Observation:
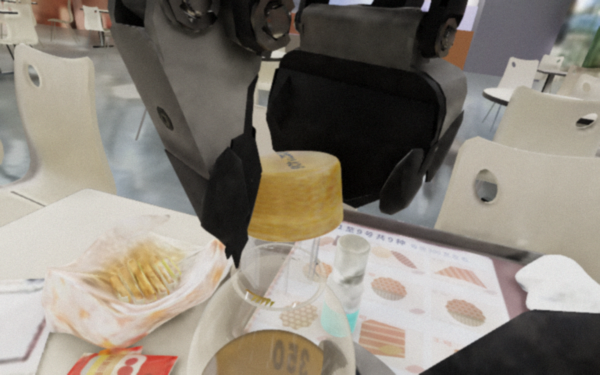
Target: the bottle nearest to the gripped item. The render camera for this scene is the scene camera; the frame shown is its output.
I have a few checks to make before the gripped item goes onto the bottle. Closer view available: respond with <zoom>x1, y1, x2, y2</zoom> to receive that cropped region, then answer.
<zoom>220, 110, 400, 290</zoom>
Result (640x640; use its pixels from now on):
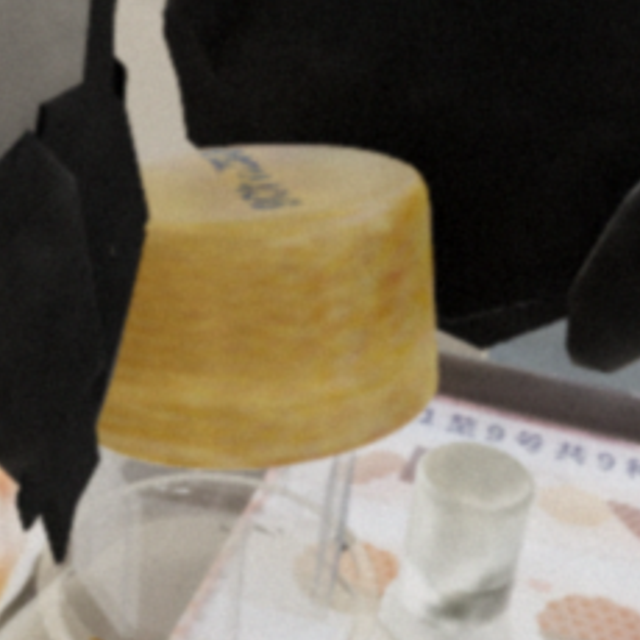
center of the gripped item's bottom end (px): (253, 389)
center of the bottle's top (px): (220, 434)
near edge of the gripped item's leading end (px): (242, 472)
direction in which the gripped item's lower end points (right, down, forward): [0.06, 0.95, 0.30]
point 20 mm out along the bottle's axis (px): (239, 216)
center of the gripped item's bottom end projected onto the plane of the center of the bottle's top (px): (247, 451)
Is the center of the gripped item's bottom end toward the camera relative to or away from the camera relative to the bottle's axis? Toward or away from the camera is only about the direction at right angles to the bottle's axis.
toward
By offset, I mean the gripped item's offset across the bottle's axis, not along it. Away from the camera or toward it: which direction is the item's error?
Toward the camera.
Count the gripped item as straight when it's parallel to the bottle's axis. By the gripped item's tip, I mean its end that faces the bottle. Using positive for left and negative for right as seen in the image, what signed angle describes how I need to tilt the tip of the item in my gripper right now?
9°
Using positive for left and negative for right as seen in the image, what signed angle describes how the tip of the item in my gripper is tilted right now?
-9°
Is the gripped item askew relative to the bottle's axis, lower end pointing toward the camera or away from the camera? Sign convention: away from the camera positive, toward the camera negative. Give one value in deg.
-10
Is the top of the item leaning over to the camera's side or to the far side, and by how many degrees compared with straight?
To the far side, 10 degrees.
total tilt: 13 degrees
